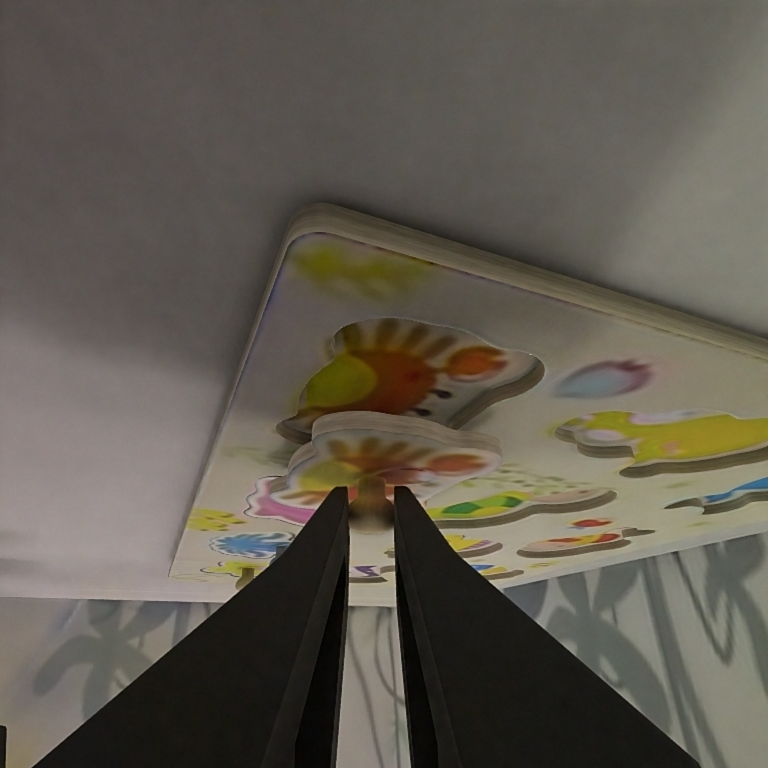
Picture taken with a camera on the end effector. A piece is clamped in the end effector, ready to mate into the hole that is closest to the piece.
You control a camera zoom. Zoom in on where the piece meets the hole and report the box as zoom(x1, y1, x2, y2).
zoom(200, 270, 640, 710)
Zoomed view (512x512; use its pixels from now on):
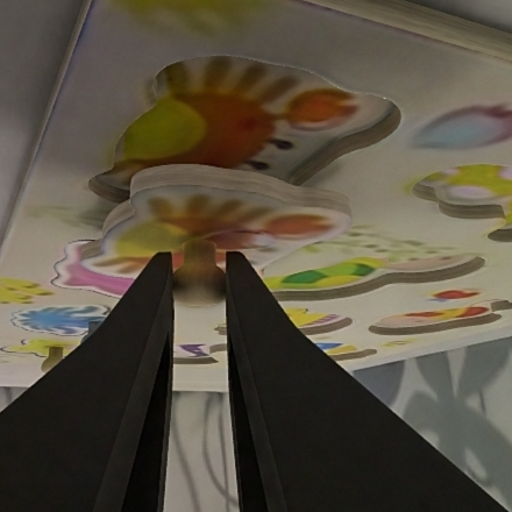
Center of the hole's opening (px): (231, 158)
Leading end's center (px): (206, 230)
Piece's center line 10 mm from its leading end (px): (205, 277)
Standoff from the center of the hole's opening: 7.8 mm
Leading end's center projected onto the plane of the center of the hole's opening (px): (205, 195)
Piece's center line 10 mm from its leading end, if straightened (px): (206, 277)
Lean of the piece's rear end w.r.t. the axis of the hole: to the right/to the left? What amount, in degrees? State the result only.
Left, 1°
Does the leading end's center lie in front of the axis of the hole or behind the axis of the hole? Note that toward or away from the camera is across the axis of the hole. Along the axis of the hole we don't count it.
Behind
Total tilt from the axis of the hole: 1°
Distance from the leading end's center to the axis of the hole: 18.6 mm
